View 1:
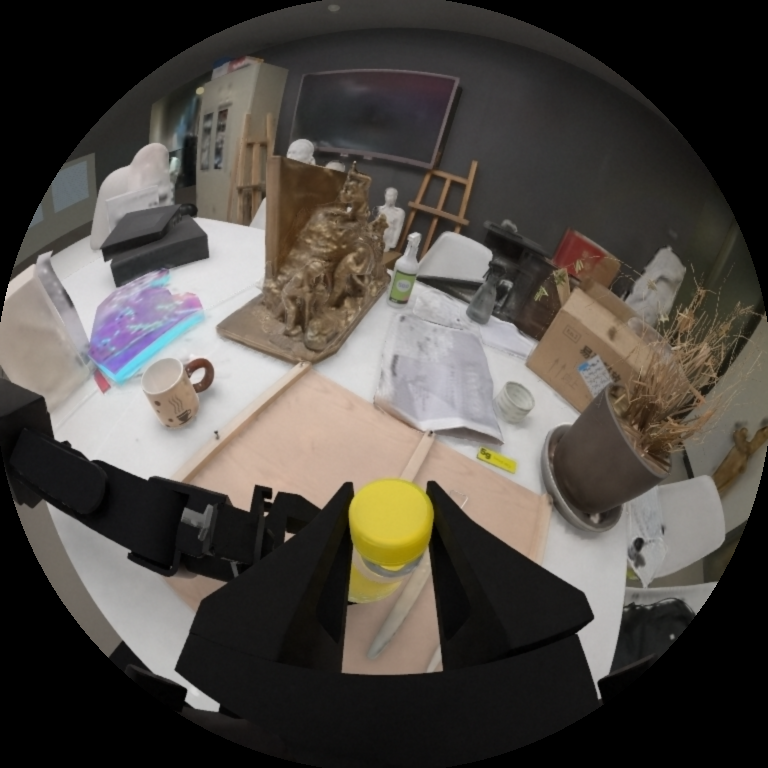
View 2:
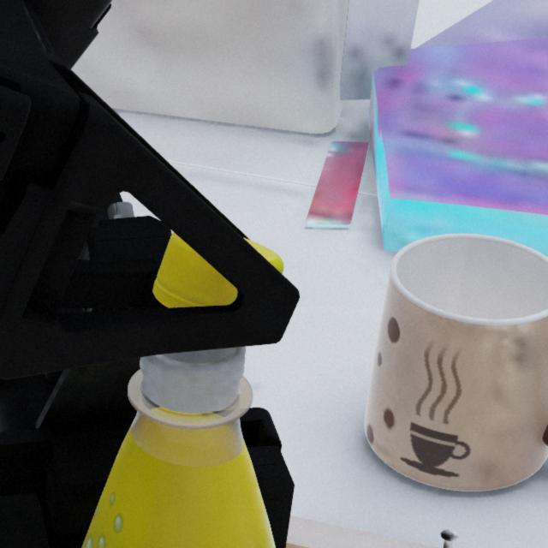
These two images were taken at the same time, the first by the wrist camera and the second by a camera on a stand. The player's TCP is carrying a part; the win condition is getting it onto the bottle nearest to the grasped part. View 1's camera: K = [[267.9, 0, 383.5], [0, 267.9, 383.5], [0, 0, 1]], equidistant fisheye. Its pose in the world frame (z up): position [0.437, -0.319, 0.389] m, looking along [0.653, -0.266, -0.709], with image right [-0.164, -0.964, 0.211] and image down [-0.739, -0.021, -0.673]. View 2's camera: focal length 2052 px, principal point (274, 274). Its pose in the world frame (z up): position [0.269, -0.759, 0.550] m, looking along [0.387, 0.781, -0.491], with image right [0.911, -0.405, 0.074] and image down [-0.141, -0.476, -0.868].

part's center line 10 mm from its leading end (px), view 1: (391, 519)
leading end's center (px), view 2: (210, 309)
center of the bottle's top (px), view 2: (193, 339)
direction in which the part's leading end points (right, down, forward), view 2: [-0.28, 0.93, 0.21]
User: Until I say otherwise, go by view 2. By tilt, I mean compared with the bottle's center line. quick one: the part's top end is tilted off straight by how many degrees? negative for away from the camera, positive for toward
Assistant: -16°
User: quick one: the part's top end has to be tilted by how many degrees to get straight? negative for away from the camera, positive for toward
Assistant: +16°
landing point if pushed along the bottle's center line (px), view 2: (208, 331)
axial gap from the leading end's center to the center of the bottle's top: 7 mm
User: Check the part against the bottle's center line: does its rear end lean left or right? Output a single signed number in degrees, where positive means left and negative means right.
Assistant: -12
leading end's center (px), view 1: (390, 531)
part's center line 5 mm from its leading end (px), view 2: (215, 291)
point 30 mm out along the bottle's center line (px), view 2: (200, 236)
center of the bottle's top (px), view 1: (395, 545)
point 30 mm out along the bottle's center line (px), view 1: (418, 531)
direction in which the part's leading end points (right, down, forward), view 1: [0.01, 0.86, 0.51]
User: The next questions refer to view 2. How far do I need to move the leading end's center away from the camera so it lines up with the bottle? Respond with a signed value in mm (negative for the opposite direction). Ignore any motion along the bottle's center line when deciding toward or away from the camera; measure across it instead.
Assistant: -4
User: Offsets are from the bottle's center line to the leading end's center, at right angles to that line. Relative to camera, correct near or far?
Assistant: Near
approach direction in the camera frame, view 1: [-0.21, 0.67, 0.71]
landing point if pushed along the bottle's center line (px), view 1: (387, 534)
